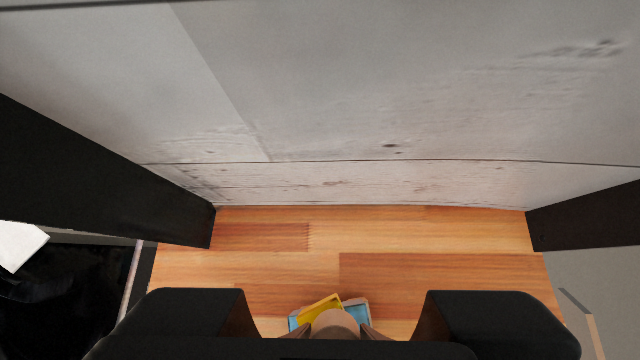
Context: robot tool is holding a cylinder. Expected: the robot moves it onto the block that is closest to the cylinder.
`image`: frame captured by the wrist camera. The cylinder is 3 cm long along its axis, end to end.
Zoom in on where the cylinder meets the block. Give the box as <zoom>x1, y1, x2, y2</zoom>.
<zoom>280, 210, 430, 360</zoom>
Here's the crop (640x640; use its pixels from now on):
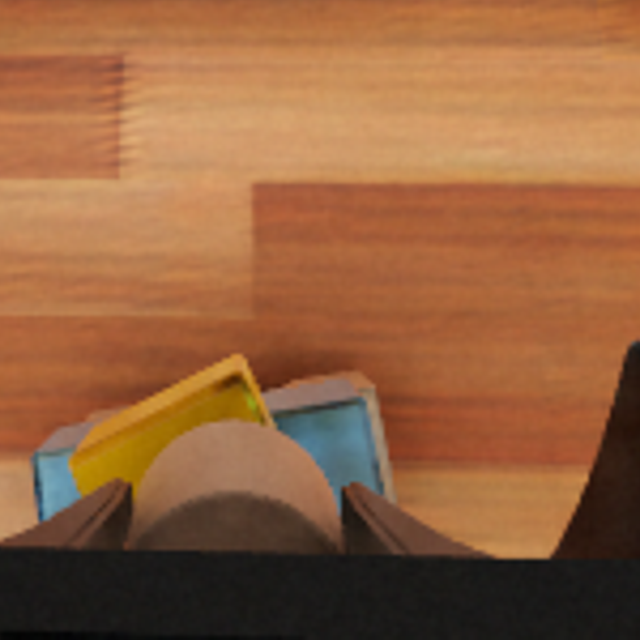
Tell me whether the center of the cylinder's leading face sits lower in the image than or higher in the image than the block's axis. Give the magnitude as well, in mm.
0.1 mm lower
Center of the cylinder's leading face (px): (235, 530)
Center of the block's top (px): (195, 512)
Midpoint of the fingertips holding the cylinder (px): (227, 510)
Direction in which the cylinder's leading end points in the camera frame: [0.06, 0.20, 0.98]
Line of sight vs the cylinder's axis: 19.0 degrees
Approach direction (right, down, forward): [0.06, 0.32, 0.95]
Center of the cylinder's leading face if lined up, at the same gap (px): (193, 529)
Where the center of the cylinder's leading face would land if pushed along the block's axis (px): (235, 514)
